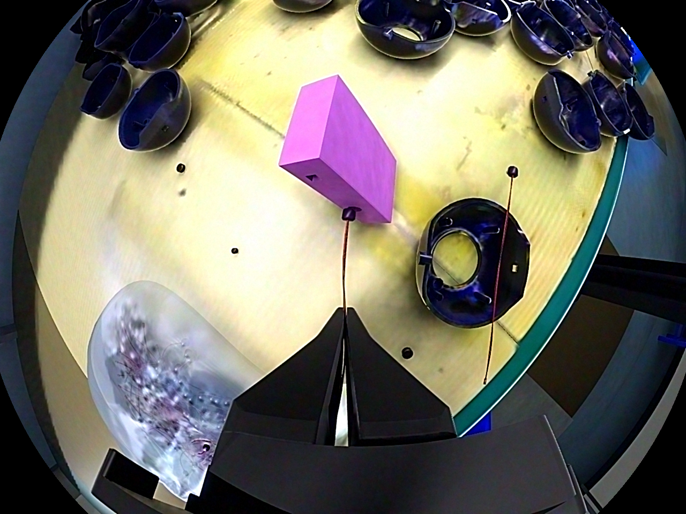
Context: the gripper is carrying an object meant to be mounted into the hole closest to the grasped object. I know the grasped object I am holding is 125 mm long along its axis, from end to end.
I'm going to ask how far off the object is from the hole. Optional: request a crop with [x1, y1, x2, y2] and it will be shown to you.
[290, 170, 390, 270]
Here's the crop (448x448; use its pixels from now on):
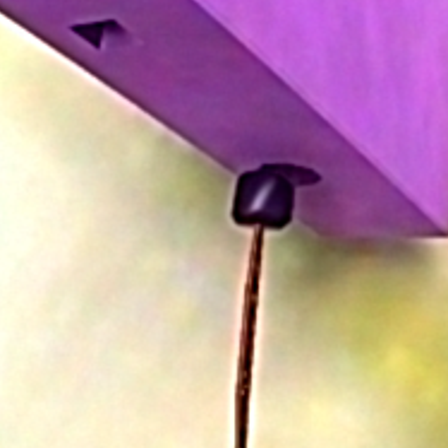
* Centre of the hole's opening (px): (291,175)
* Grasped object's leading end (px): (263,177)
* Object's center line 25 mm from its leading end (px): (244,423)
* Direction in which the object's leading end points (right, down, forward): [0.08, -0.99, 0.13]
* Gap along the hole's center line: 1.7 mm
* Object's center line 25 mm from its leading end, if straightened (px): (229,421)
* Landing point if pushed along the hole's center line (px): (266,161)
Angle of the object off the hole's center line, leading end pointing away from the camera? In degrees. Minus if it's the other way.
+0.5
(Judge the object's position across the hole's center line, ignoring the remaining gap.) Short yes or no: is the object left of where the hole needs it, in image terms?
Yes
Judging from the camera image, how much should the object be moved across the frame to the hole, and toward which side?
2.8 mm toward the right
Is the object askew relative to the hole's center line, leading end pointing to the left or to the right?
Left
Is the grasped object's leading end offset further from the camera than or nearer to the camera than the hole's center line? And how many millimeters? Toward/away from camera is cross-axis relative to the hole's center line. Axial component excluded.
Nearer, 3.4 mm
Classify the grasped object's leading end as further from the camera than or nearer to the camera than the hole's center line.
Nearer
